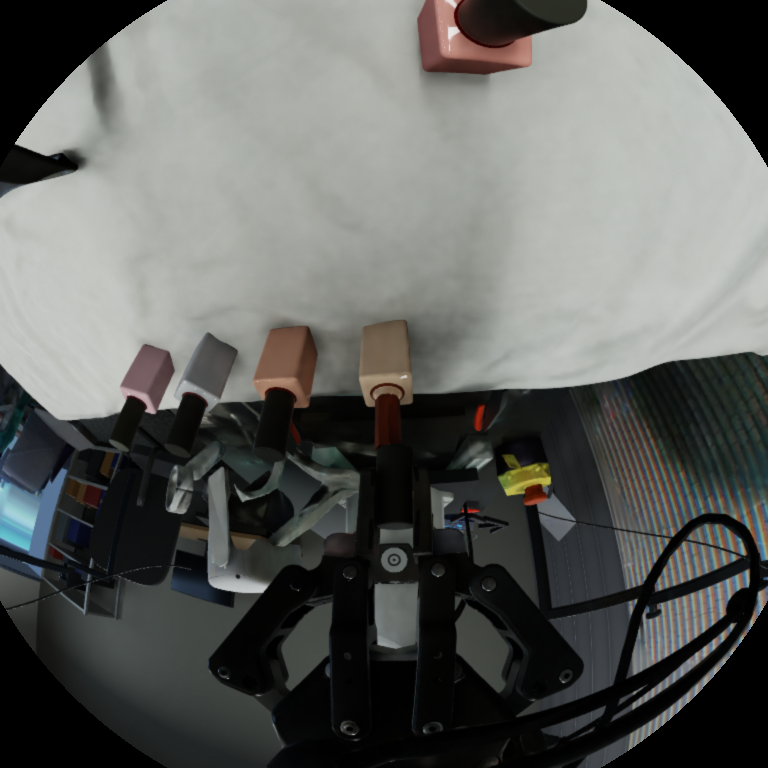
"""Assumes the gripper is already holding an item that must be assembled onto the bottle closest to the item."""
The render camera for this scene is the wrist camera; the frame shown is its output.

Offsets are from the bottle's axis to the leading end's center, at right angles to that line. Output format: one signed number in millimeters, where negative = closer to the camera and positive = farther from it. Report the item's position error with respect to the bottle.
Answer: -3
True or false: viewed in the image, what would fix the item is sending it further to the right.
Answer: False
